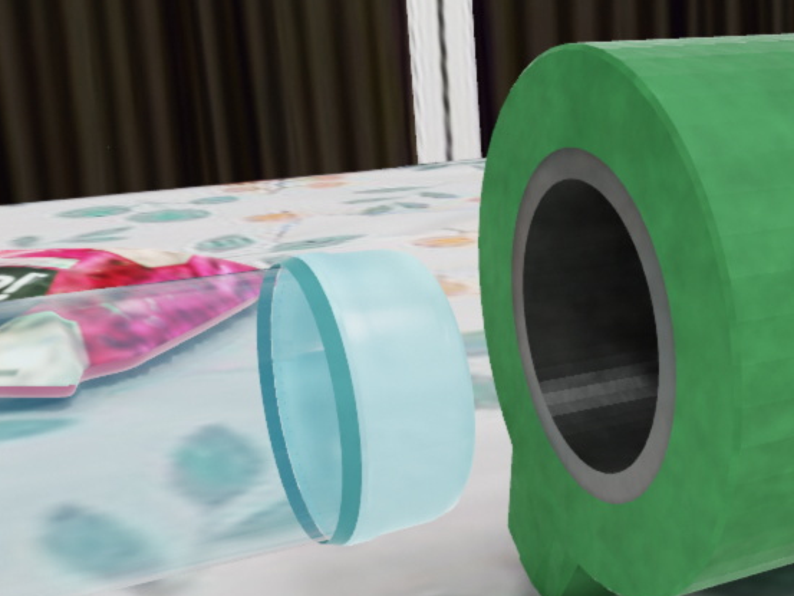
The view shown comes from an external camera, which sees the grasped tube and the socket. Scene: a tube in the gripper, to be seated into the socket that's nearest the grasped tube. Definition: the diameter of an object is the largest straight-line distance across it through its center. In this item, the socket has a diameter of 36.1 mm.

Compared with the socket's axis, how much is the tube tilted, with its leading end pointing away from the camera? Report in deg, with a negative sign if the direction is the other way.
1
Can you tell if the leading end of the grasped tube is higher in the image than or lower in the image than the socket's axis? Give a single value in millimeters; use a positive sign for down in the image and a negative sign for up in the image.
3
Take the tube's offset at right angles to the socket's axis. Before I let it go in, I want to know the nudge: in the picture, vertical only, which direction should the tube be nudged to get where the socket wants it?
Up
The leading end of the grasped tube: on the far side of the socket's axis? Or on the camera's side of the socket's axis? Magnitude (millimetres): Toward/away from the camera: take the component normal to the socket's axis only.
0 mm
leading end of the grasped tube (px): (426, 381)
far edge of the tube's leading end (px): (385, 386)
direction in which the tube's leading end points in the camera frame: [0.84, -0.14, 0.52]
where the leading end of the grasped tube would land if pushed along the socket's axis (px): (590, 352)
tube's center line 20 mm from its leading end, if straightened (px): (246, 412)
